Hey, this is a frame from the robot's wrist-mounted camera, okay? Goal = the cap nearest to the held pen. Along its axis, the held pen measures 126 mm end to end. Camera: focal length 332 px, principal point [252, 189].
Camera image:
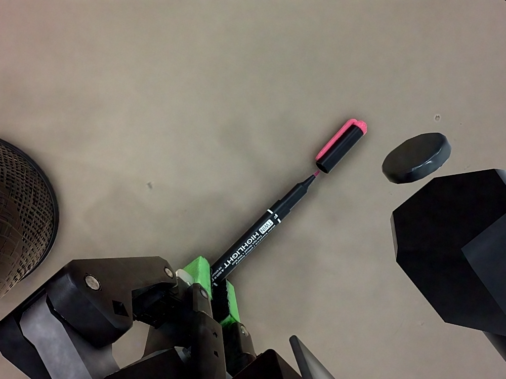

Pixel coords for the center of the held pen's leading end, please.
[319, 170]

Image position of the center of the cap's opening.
[321, 167]

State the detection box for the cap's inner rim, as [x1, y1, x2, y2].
[316, 162, 327, 172]

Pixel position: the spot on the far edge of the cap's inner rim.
[320, 169]

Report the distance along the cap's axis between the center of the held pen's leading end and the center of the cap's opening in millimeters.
2.6 mm

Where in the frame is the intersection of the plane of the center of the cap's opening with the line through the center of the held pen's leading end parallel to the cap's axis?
[322, 167]

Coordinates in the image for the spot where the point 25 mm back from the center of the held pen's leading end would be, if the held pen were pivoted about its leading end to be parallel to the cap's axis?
[292, 199]

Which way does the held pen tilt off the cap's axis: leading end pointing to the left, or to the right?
Right

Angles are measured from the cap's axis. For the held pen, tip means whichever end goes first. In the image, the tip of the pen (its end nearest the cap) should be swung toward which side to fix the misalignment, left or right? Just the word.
left

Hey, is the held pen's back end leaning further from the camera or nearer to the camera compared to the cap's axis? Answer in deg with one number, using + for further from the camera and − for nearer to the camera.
-3

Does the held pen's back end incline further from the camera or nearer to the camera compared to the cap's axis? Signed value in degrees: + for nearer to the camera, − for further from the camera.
3

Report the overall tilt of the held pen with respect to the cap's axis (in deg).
3
